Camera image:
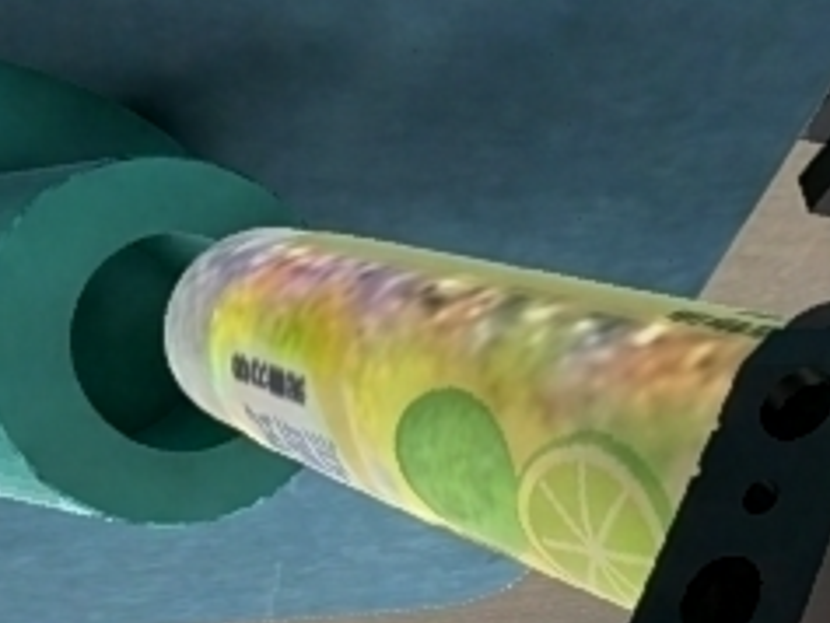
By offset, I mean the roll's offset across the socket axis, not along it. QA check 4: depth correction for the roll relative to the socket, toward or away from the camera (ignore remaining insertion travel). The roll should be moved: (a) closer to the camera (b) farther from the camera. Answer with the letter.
a

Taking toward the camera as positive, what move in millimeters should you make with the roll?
7.1 mm

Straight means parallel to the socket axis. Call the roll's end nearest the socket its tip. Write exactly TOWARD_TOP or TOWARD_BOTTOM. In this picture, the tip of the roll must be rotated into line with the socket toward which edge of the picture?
TOWARD_BOTTOM

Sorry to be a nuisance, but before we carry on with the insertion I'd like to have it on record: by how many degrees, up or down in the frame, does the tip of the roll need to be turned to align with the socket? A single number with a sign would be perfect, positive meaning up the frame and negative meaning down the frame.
-8°

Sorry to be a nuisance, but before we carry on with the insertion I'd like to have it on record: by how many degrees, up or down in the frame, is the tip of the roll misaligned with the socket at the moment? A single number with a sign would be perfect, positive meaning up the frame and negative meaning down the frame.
+8°

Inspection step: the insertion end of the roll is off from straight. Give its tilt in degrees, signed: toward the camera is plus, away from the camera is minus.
-6°

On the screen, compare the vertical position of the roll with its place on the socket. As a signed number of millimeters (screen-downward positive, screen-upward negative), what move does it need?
+3.0 mm

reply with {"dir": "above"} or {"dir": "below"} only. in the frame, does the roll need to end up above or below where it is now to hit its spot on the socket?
{"dir": "below"}
